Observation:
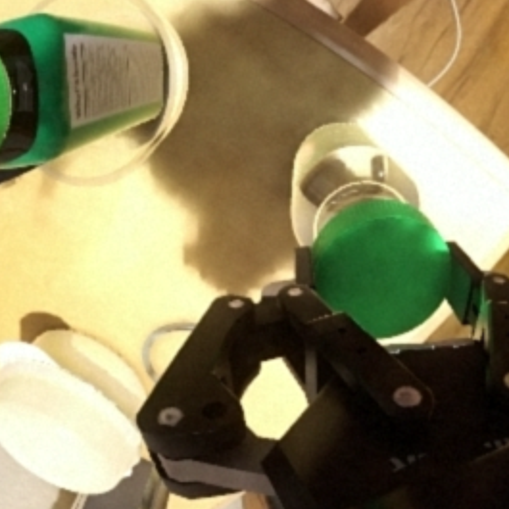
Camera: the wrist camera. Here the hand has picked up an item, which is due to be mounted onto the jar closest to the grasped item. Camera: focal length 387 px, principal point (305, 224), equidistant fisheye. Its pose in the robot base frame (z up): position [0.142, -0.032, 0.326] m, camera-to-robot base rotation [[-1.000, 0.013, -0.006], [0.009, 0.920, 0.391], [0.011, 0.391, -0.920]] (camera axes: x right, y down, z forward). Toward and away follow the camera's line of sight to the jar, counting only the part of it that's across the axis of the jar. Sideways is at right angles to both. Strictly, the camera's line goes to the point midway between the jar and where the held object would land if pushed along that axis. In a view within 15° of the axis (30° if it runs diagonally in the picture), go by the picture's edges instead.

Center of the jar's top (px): (364, 232)
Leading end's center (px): (376, 263)
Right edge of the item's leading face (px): (439, 239)
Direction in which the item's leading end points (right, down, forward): [-0.03, -0.39, 0.92]
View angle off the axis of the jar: 26 degrees
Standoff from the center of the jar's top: 40 mm
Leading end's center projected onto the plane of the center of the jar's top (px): (363, 226)
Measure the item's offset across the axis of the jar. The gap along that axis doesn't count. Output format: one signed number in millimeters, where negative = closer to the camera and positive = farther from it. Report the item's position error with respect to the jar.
-3
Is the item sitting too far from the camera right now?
No
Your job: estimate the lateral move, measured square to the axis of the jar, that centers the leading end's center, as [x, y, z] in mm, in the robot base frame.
[-0.9, 3.1, 0.0]
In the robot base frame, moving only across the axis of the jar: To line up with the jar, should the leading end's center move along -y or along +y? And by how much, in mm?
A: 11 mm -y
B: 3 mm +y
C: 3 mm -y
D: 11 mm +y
B
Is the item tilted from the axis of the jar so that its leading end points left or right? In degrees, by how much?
Left, 1 degree
